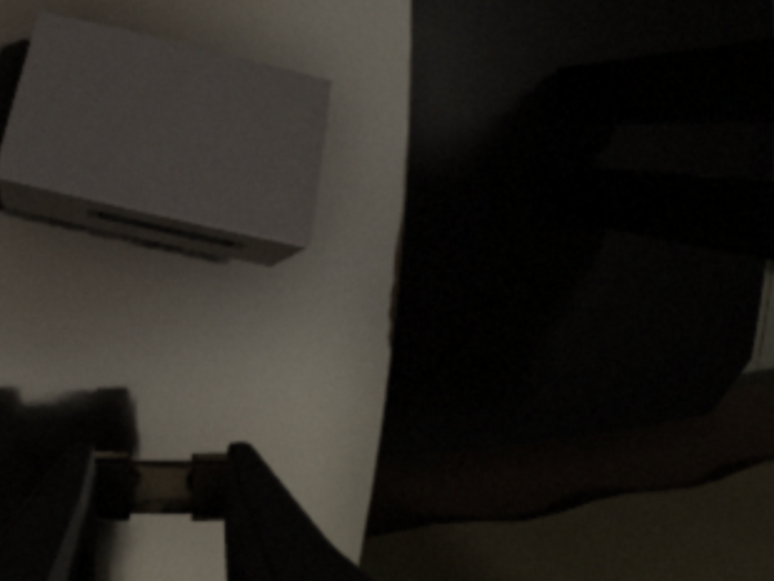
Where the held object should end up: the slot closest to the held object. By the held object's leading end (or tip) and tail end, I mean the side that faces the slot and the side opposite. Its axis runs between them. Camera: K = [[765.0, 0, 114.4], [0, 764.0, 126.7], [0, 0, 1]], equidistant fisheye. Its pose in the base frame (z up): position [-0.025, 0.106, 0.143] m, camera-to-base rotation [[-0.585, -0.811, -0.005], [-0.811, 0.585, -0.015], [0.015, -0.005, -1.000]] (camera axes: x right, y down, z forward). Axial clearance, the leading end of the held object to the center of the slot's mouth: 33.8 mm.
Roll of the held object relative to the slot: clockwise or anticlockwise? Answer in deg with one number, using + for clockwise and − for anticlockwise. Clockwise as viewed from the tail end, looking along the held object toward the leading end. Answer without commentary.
-8
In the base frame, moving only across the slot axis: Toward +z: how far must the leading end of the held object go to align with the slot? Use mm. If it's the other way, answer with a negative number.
1.9
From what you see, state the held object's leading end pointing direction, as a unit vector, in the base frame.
[0.69, -0.54, -0.48]
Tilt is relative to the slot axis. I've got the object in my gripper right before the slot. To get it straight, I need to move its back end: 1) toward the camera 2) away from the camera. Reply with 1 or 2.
2
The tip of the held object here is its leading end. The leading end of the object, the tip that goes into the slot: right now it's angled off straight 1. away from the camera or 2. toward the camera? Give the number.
1
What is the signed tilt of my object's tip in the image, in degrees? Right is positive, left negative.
-11°
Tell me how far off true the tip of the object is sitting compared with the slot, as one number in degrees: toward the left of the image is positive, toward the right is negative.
11°
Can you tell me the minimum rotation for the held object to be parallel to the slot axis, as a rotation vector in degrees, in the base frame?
[-10, -5, -9]
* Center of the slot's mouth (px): (166, 229)
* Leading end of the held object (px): (161, 453)
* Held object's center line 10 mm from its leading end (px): (160, 518)
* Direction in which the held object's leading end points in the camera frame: [0.02, -0.87, 0.49]
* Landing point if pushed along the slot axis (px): (204, 241)
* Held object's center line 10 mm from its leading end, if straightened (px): (147, 515)
